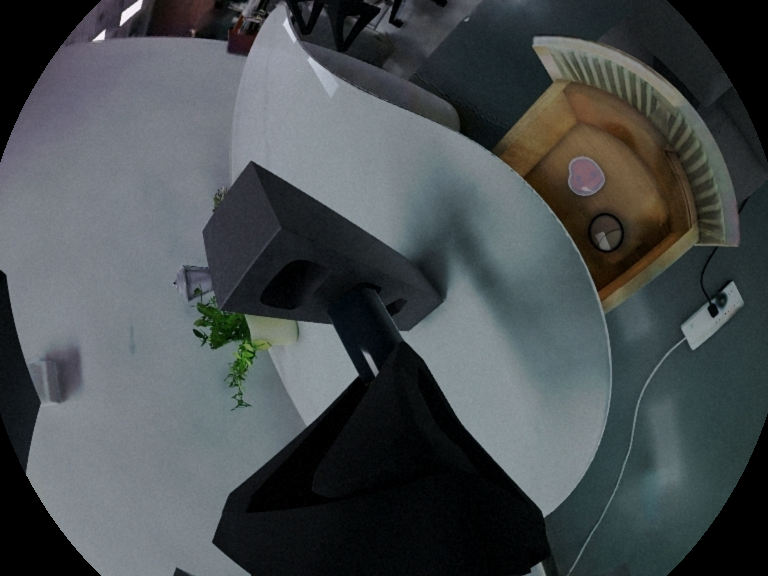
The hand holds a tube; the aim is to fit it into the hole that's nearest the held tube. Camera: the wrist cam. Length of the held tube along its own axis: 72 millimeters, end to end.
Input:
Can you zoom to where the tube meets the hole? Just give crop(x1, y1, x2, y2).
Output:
crop(270, 220, 420, 370)
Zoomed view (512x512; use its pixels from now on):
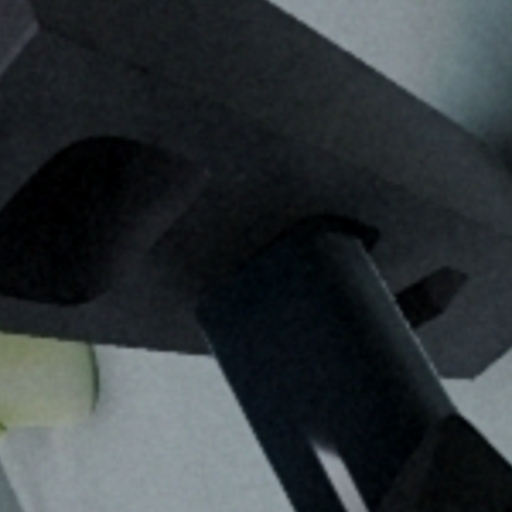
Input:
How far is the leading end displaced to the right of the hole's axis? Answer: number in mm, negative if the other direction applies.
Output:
-1.9
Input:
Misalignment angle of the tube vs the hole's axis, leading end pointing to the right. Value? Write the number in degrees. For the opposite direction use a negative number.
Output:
3
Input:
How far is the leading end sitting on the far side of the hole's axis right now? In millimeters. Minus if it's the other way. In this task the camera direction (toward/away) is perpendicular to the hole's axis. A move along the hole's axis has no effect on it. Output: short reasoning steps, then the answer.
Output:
Leading end at (273, 276), hole at (290, 276)
Gap along the axis ≈ 3.2 mm
Pushed straight in, it lands at (262, 258)
Its miss has a component of 30.6 px nearer to the camera
Scale that way ≈ 3.34 px/mm
Offset = 30.6 / 3.34 = 9.2 mm
Answer: -9.2
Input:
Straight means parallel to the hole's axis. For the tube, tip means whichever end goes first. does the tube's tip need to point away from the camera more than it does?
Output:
yes
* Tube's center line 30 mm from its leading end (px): (384, 478)
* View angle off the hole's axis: 64°
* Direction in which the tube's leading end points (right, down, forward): [-0.48, -0.81, 0.33]
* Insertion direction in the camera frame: [-0.52, -0.74, 0.43]
